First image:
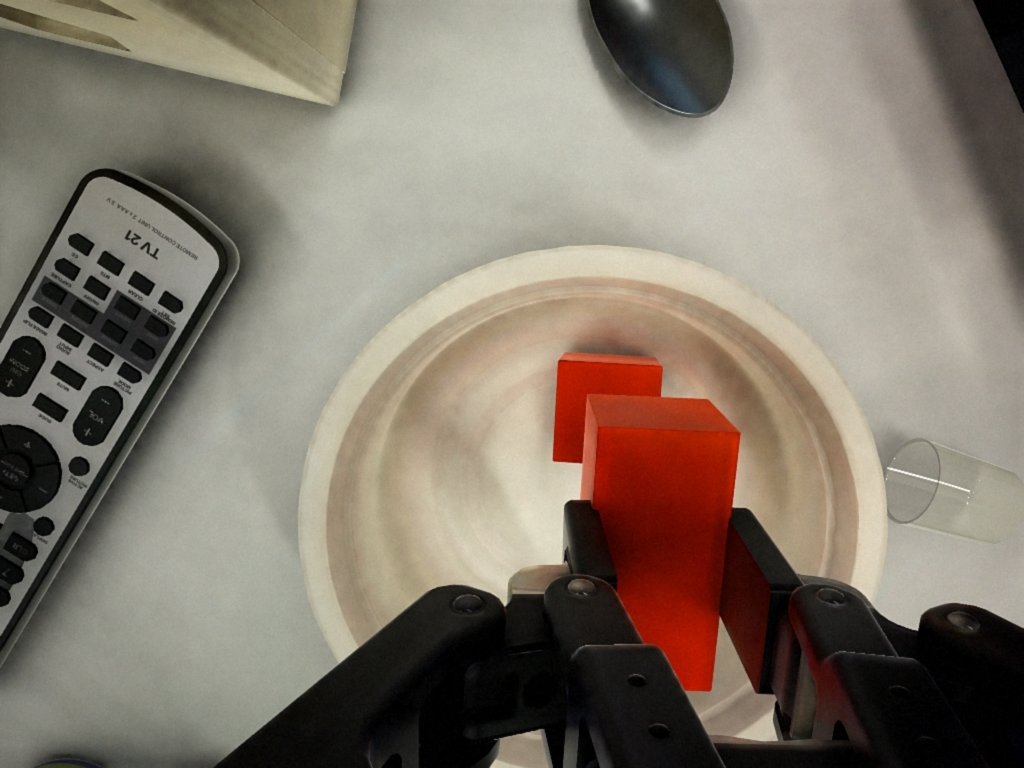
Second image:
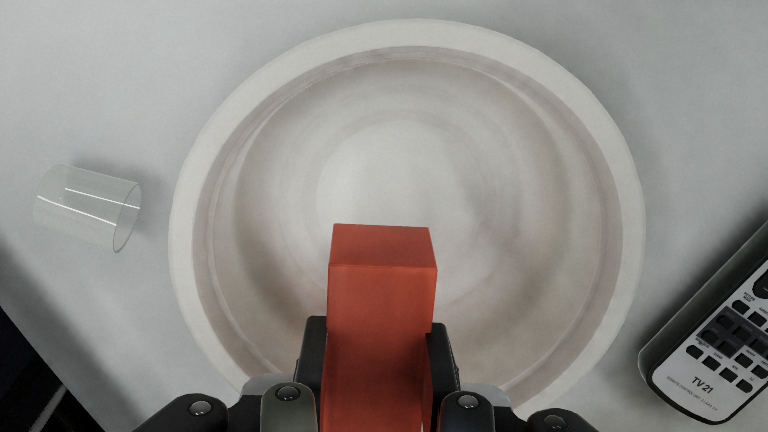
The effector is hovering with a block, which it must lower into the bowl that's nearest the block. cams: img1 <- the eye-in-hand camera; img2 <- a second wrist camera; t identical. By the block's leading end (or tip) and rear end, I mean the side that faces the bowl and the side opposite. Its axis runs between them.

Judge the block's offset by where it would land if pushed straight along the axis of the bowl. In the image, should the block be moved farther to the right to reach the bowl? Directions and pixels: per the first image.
No

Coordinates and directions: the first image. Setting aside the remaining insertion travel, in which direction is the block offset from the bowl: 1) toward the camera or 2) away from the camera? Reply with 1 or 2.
1

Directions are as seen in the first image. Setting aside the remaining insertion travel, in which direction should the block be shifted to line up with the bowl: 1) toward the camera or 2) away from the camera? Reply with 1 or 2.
2
